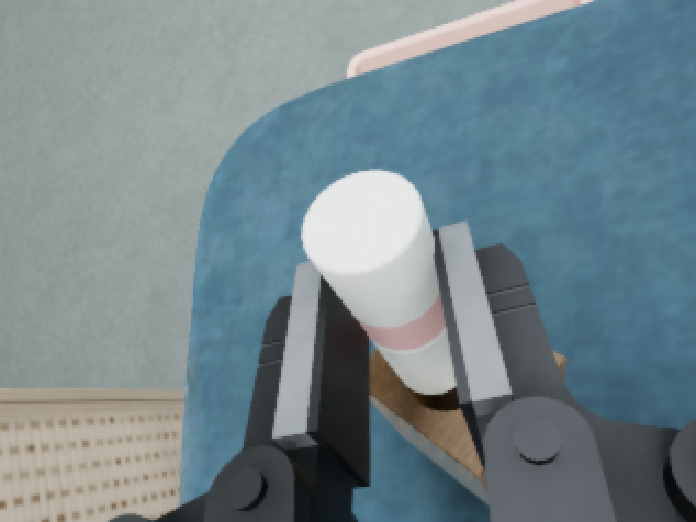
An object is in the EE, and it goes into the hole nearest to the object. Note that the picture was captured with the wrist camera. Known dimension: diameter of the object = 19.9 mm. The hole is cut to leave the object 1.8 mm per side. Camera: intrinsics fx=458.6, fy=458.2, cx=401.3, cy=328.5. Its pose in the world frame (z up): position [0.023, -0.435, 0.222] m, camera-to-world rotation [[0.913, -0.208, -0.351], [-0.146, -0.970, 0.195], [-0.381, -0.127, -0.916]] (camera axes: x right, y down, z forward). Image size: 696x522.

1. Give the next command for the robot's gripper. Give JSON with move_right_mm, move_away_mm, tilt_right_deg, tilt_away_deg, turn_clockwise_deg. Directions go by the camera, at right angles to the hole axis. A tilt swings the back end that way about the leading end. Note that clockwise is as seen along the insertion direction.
{"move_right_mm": 2.1, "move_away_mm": -2.5, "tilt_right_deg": 1, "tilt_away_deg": 5, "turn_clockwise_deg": 0}
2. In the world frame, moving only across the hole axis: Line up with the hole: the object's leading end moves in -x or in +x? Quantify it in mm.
2.8 mm +x
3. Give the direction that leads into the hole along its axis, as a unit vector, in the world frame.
[-0.15, -0.35, -0.92]
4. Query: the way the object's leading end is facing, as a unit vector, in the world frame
[-0.17, -0.27, -0.95]
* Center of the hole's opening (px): (446, 369)
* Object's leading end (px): (433, 359)
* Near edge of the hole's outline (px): (464, 407)
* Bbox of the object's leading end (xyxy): [397, 325, 470, 395]
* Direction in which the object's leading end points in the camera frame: [0.25, 0.42, 0.87]
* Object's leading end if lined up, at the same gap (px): (444, 364)
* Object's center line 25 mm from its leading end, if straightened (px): (410, 310)
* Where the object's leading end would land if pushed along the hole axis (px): (436, 365)
